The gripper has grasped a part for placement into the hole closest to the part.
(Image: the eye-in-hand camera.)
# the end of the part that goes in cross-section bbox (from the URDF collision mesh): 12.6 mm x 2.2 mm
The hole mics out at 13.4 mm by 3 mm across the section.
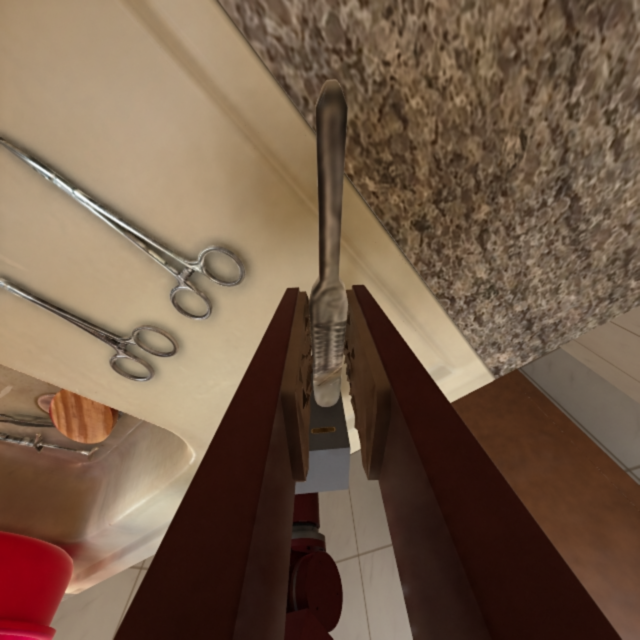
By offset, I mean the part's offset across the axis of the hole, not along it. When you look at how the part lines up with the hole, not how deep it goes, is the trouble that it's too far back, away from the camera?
Yes
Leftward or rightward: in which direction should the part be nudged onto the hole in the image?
Leftward
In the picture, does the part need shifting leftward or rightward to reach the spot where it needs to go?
It needs shifting leftward.
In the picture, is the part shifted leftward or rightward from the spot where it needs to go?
It's shifted rightward.
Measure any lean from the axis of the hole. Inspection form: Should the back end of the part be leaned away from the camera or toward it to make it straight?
The back end should be leaned 23° away from the camera.
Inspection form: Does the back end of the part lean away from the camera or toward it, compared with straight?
The back end leans 23° toward the camera.
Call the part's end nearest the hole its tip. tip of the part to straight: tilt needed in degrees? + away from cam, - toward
-23°
